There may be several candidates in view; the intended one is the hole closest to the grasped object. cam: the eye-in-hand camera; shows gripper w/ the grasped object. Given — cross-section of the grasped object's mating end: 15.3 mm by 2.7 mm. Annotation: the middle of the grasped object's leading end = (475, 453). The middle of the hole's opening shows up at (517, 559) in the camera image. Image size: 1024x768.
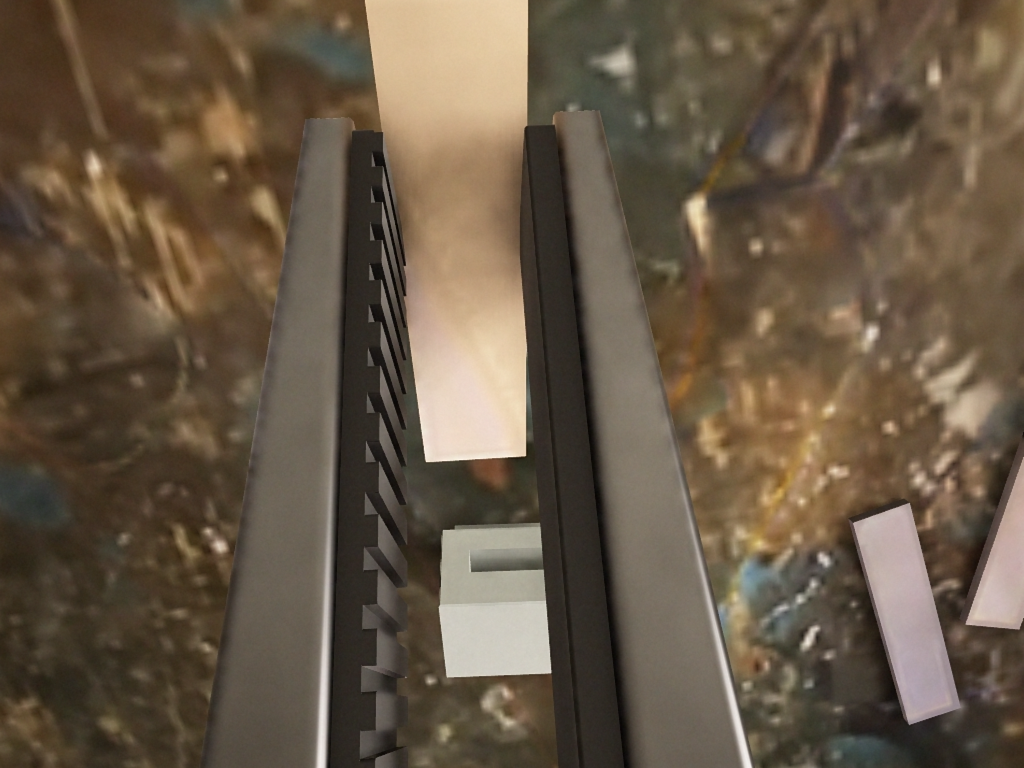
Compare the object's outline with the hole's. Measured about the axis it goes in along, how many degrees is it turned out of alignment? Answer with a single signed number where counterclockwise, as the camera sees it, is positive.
+3 degrees

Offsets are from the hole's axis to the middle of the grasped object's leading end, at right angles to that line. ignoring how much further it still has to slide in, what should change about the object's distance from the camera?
make it farther

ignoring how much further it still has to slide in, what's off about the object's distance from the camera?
it's too close

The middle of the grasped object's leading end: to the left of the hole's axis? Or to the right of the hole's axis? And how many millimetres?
7 mm left

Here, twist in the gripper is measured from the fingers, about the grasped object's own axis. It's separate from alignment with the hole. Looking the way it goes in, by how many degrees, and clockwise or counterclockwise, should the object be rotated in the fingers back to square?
It should be rotated 2° clockwise back to square.
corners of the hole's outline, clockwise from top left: (469, 549), (563, 546), (566, 568), (469, 572)
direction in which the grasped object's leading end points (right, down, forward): [0.01, 0.76, 0.65]
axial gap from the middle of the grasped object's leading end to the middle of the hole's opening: 31 mm
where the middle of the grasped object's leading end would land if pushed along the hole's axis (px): (481, 575)
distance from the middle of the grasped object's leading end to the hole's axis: 7 mm
